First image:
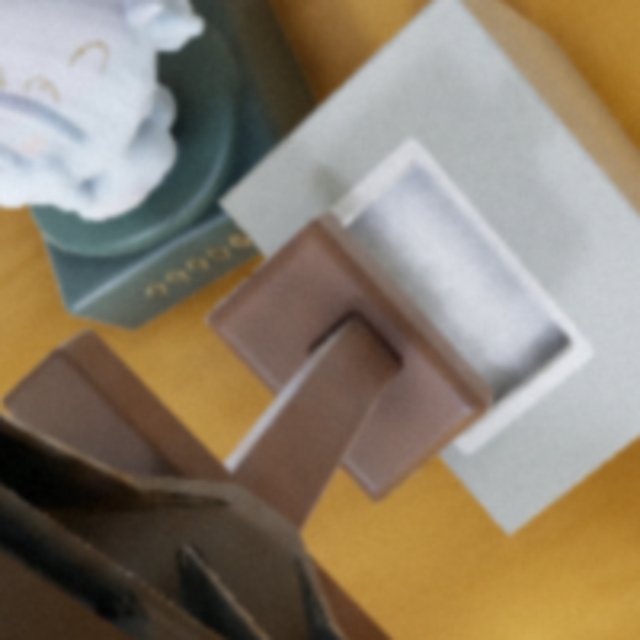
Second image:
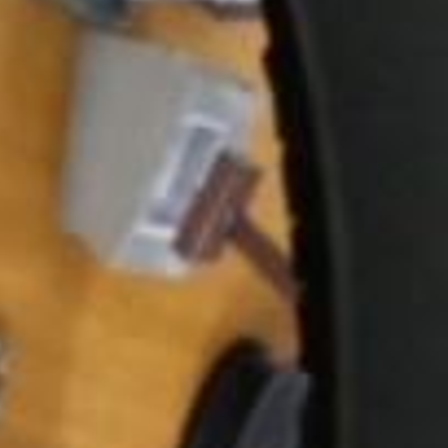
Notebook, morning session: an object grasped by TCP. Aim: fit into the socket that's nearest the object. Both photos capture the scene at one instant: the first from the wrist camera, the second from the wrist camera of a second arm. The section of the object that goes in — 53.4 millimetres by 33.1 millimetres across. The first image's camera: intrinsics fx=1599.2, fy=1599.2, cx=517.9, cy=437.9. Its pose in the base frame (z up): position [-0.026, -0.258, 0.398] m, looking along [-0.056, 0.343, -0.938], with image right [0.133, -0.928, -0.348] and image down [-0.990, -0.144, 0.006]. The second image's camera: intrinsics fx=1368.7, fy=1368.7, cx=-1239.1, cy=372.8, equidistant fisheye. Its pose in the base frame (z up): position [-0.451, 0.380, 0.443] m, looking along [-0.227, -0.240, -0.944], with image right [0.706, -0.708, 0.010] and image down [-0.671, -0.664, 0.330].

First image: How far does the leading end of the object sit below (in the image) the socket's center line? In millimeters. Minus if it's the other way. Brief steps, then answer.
Leading end at (357, 350), socket at (440, 300)
Gap along the axis ≈ 25.8 mm
Pushed straight in, it lands at (388, 323)
Its miss has a component of 24.9 px toward the bottom of the picture
Scale that way ≈ 4.28 px/mm
Offset = 24.9 / 4.28 = 5.8 mm
=> 5.8
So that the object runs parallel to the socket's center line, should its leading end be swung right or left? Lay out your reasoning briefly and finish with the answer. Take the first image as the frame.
Leading end at (357, 350)
50 mm back along its center line: (306, 414)
If it were straight, that would be at (284, 414)
The difference has a component of 21.9 px right
At about 5.2 px/mm, that's 21.9 / 5.2 = 4.2 mm
Its rear end leans asin(4.2 / 50) = 5° that way, so its leading end points left
=> right
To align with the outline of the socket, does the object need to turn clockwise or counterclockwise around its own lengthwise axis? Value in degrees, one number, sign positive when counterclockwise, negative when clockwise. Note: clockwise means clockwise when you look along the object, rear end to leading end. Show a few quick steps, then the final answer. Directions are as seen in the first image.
Across its leading end, its midline runs from (272, 257) to (441, 441)
Matched to the socket, that would run from (273, 256) to (440, 441)
So it's rolled about 1° counterclockwise
=> -1
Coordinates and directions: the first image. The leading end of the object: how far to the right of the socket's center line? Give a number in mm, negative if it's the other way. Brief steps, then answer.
Leading end at (357, 350), socket at (440, 300)
Gap along the axis ≈ 25.8 mm
Pushed straight in, it lands at (388, 323)
Its miss has a component of 52.3 px left
Scale that way ≈ 4.26 px/mm
Offset = 52.3 / 4.26 = 12.3 mm
=> -12.3
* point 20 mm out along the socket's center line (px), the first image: (419, 320)
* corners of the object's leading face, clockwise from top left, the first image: (218, 306), (328, 205), (497, 393), (386, 487)
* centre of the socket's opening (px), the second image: (183, 177)
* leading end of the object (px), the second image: (207, 199)
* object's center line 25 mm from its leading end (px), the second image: (241, 233)
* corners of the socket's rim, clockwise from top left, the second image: (188, 121), (222, 130), (177, 230), (142, 224)
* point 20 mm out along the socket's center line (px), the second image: (209, 201)
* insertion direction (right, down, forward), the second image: [0.03, -0.62, 0.79]
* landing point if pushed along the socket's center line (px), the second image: (173, 168)
